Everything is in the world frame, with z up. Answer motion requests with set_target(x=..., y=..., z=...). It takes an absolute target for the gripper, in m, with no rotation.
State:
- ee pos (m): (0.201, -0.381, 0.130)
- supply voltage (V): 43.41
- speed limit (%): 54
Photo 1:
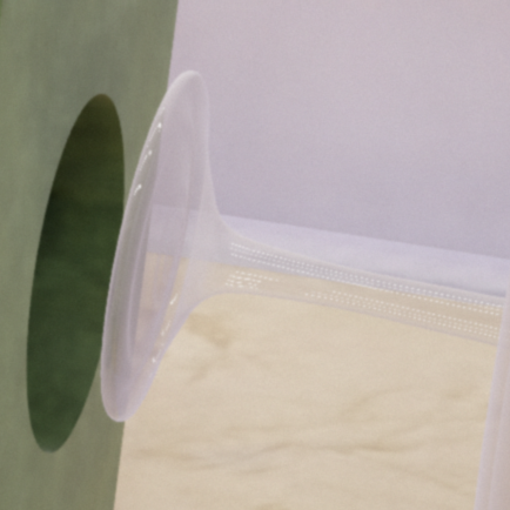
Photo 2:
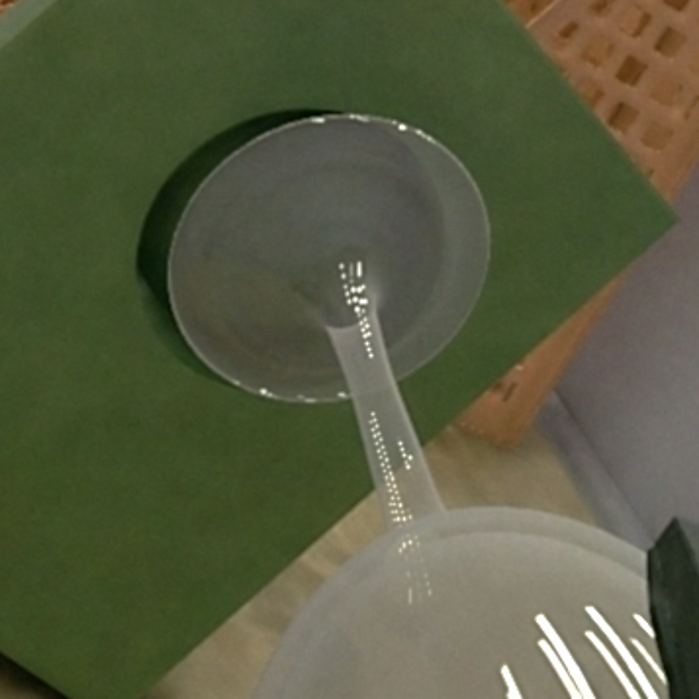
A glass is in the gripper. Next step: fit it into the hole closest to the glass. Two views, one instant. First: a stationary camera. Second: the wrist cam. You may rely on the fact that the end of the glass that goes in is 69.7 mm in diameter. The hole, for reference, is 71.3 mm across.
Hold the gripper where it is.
set_target(x=0.201, y=-0.381, z=0.130)
